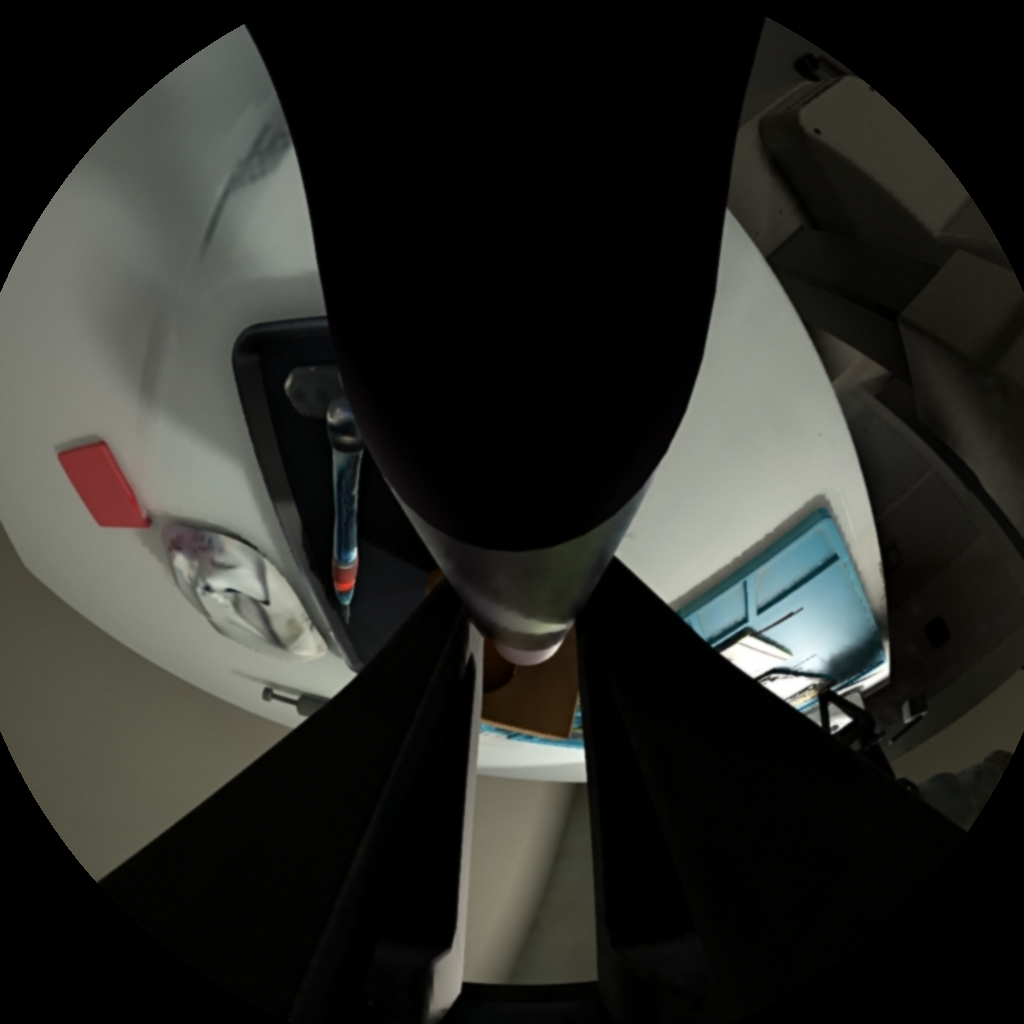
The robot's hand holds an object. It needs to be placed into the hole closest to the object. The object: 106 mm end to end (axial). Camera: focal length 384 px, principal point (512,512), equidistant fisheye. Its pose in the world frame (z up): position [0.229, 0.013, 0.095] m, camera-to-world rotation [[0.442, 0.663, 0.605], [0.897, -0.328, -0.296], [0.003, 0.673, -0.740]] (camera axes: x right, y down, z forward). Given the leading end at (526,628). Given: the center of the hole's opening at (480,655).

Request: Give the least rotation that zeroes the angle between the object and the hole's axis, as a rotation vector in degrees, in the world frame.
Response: [-5, -5, -7]
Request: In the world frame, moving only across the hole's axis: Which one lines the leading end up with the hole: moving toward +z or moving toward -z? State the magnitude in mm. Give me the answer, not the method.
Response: 3.3 mm +z
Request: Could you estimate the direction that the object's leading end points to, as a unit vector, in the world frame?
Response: [0.86, -0.38, -0.35]
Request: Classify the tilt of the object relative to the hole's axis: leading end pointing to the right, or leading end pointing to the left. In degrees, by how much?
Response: 7° right
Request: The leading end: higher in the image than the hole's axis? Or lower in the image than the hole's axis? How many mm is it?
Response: 3.2 mm higher
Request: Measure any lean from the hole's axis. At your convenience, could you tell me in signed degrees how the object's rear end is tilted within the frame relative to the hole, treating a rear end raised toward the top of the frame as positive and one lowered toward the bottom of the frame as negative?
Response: -7°
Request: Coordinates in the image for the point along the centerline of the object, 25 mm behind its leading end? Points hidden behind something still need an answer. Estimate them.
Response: (526,603)
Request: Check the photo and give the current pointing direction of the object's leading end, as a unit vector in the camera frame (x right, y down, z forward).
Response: [0.04, 0.46, 0.89]
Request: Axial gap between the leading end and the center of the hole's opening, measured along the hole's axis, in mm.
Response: Hard to tell when looking along the axis: roughly 6 to 18 mm. A side view would settle it.
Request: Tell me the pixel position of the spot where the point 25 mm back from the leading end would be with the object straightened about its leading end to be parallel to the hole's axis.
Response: (544,587)
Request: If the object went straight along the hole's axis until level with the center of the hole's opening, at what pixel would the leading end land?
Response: (519,645)
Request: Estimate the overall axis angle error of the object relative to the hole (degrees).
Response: 10
